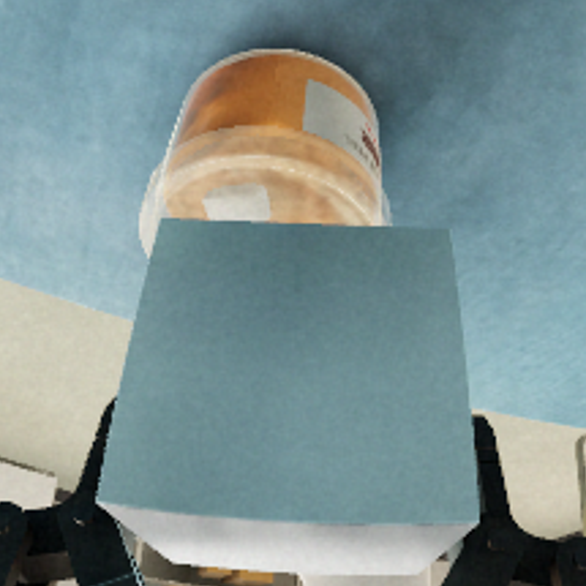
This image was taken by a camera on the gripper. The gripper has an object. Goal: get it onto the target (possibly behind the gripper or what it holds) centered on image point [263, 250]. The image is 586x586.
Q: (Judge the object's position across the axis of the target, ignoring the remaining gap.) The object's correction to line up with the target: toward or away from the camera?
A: Away
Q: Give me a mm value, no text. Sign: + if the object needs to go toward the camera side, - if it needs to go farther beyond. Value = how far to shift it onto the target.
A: -17
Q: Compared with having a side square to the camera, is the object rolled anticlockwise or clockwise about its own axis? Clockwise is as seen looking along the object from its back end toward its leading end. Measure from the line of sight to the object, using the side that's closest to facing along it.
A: anticlockwise
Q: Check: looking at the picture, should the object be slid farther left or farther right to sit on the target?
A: Farther left
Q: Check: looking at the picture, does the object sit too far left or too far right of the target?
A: Too far right
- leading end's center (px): (304, 303)
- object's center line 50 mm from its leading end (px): (294, 475)
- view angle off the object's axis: 56.9°
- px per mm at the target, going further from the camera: 1.9
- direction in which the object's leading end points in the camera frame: [0.03, -0.76, 0.65]
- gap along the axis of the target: 31 mm
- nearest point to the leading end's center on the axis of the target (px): (253, 330)
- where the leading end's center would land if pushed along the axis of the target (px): (310, 219)
